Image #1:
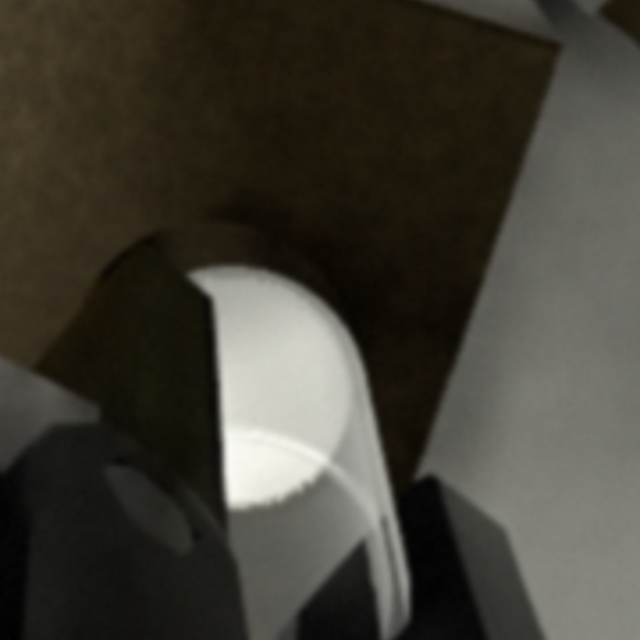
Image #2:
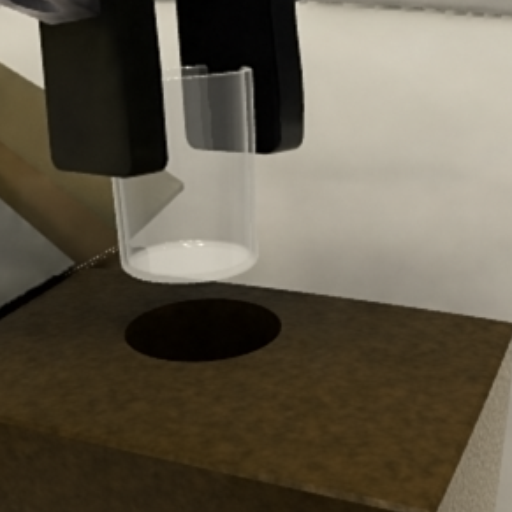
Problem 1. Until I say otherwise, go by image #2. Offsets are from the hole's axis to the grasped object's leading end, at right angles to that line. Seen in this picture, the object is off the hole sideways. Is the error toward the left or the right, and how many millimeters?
Toward the left, 1.3 mm
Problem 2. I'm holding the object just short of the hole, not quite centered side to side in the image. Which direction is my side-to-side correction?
Rightward.
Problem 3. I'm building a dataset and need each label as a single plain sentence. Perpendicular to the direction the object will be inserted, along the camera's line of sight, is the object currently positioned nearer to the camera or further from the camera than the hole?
It is positioned further from the camera.
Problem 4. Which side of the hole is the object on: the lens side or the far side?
the far side
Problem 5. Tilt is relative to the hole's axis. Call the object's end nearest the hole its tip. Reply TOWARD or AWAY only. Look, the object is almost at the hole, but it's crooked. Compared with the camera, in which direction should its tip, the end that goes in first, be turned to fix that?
AWAY
